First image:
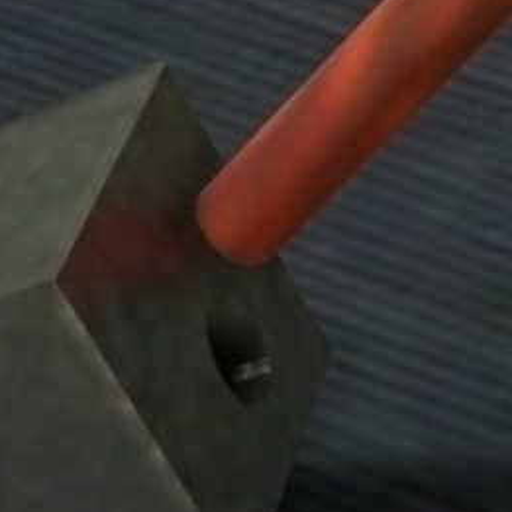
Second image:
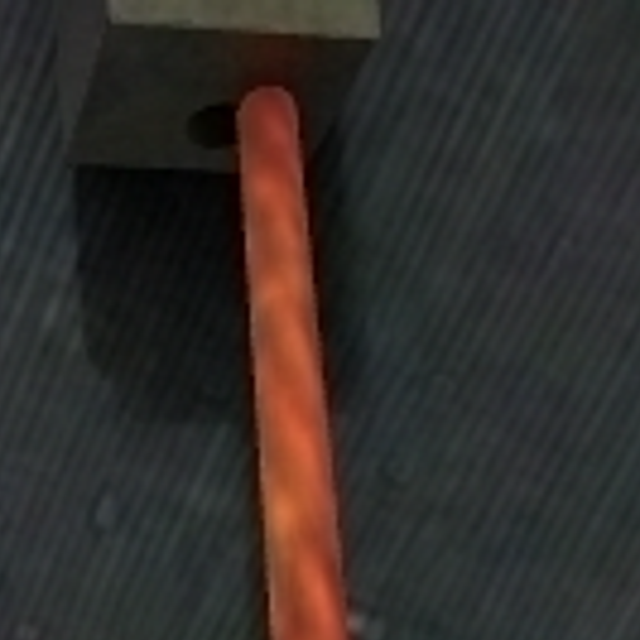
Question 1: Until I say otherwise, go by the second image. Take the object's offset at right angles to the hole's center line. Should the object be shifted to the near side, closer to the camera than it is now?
No

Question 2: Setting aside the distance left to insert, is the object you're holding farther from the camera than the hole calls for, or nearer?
Nearer

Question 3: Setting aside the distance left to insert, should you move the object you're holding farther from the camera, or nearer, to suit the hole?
Farther

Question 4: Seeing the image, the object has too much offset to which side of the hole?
The right

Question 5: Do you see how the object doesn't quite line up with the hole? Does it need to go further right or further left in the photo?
It needs to go further left.

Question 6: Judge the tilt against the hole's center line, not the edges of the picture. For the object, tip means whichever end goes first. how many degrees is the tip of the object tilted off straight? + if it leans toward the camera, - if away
-26°

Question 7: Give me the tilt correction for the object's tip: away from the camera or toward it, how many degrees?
Toward the camera, 26°
